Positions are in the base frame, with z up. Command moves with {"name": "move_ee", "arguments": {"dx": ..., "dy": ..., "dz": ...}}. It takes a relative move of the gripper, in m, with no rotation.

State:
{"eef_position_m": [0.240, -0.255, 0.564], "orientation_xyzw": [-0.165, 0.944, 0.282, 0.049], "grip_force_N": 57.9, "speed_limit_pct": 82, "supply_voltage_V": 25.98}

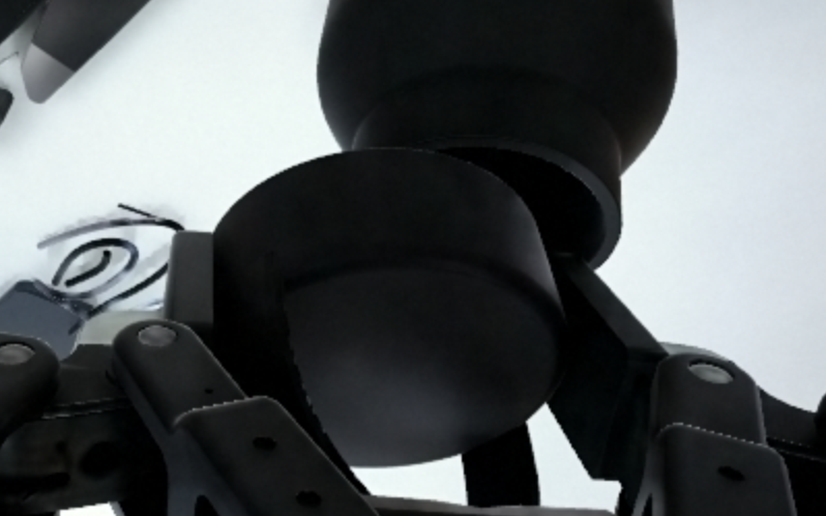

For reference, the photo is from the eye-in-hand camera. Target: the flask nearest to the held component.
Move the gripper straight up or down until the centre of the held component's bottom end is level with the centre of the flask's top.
{"name": "move_ee", "arguments": {"dx": 0.000, "dy": 0.000, "dz": -0.019}}
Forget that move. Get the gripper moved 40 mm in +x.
{"name": "move_ee", "arguments": {"dx": 0.040, "dy": 0.000, "dz": 0.000}}
